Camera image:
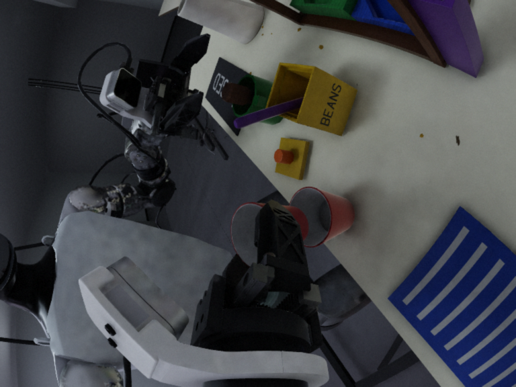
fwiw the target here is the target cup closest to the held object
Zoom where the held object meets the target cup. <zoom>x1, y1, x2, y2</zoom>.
<zoom>220, 150, 370, 300</zoom>
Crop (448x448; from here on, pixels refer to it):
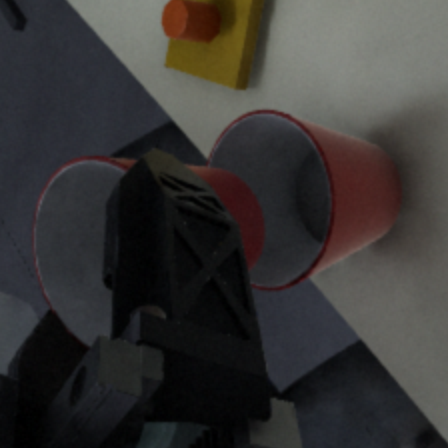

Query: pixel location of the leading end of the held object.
(216, 224)

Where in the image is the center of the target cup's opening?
(262, 200)

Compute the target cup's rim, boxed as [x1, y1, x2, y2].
[205, 114, 328, 284]

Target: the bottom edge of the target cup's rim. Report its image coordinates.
(269, 285)

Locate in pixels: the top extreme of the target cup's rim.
(254, 116)

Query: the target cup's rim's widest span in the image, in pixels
170 px

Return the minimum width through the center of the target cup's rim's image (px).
123 px

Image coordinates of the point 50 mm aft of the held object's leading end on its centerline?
(99, 261)

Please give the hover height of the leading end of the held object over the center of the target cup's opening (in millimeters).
6.5 mm

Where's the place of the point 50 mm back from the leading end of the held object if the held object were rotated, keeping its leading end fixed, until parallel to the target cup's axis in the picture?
(76, 238)

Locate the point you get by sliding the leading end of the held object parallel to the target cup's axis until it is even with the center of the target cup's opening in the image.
(231, 223)

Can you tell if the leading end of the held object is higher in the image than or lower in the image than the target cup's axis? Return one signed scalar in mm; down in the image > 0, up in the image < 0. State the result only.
5.9

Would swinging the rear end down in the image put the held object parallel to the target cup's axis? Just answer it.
no

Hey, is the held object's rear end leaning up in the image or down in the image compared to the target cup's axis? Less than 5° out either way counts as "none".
down

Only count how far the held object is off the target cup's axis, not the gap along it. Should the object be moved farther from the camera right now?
No

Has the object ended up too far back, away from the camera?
Yes

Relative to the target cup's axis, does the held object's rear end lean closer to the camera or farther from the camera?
closer

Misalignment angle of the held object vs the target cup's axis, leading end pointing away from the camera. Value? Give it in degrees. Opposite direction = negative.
9.8
